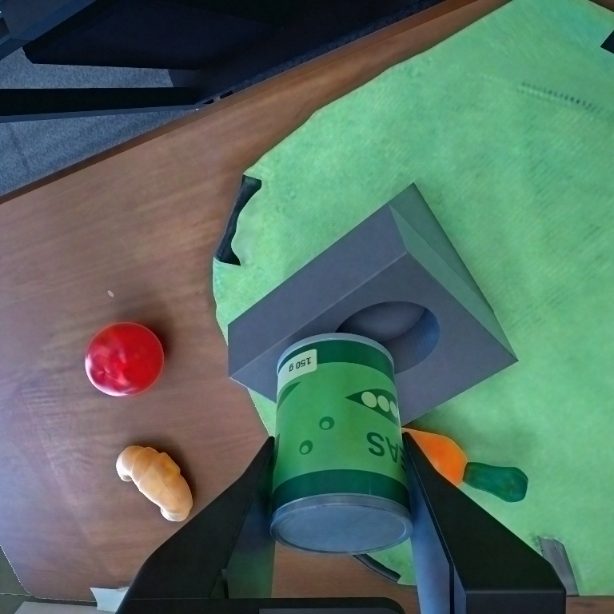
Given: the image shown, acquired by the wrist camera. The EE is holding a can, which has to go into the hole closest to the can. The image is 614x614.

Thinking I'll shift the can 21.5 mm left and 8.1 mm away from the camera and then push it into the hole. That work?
Not yet. That move goes the wrong way. Swing the can's back end 8 degrees right and 4 degrees towards the camera, pivoting on its leading end. Shift the can 21.5 mm right and 8.1 mm away from the camera. Then guide it straight in.
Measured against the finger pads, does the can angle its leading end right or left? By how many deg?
1 degree left
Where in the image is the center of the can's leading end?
(335,368)
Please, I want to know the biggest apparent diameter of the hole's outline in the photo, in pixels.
111
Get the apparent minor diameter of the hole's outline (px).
72
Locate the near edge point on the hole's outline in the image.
(378,303)
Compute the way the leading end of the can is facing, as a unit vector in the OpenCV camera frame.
[0.00, -0.75, 0.66]
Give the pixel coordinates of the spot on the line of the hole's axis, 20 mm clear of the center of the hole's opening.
(397,380)
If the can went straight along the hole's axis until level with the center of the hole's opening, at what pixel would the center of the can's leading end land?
(330,341)
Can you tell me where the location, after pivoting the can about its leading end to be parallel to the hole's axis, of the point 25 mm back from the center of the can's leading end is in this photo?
(346,423)
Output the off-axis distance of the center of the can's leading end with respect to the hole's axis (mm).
23.0
